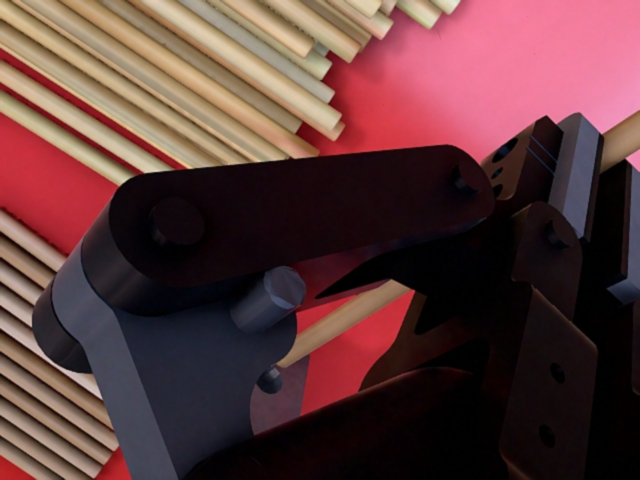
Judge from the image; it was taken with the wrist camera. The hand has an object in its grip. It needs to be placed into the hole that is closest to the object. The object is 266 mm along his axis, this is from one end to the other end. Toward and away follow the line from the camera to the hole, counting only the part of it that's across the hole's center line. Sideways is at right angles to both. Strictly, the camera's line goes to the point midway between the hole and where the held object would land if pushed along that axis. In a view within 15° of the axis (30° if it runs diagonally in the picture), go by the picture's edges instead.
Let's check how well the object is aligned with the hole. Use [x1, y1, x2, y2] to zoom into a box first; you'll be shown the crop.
[250, 300, 360, 410]
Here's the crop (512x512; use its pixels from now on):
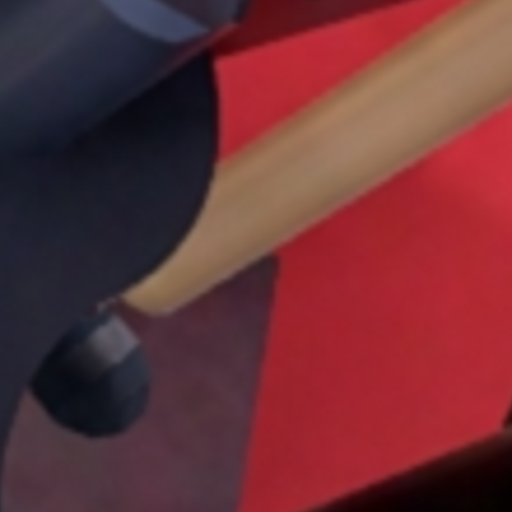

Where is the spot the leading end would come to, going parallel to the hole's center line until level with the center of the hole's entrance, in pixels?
(126, 285)

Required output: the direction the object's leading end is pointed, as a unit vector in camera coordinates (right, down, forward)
[-0.57, 0.46, 0.68]

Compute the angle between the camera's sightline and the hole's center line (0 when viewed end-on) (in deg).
38°

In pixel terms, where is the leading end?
(144, 270)

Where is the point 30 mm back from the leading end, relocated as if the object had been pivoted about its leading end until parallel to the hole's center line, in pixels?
(379, 75)

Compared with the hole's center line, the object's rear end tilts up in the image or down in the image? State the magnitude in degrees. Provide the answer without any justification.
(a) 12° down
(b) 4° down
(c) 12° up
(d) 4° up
b

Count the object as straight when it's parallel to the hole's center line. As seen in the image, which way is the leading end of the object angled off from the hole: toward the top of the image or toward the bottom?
top

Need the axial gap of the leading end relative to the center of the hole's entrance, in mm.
2.5 mm

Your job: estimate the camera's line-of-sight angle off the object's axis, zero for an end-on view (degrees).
39°

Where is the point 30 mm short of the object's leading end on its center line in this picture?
(397, 109)

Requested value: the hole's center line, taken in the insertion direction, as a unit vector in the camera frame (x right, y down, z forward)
[-0.53, 0.53, 0.66]

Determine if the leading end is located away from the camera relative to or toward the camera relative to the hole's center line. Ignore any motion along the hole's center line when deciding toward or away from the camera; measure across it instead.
away

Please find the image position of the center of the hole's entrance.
(86, 368)

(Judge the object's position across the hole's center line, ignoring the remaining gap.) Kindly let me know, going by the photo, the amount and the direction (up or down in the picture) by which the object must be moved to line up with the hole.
Down, 2.7 mm

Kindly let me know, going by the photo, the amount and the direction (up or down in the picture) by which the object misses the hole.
Up, 2.7 mm
